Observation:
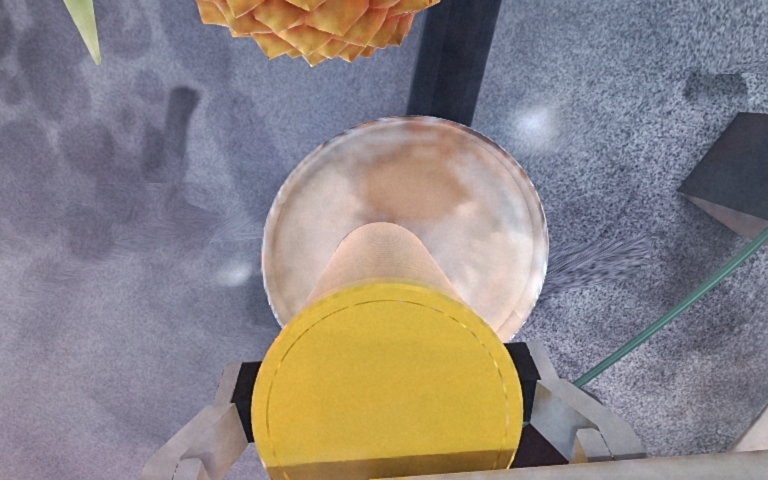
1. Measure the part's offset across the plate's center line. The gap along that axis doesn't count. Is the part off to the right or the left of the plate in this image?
The left
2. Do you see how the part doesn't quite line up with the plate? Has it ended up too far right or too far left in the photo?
It's ended up too far left.
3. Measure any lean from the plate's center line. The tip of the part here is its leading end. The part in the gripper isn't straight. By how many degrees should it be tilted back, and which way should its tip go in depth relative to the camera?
11°, tip toward the camera
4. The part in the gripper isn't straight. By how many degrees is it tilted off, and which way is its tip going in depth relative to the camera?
11°, tip away from the camera
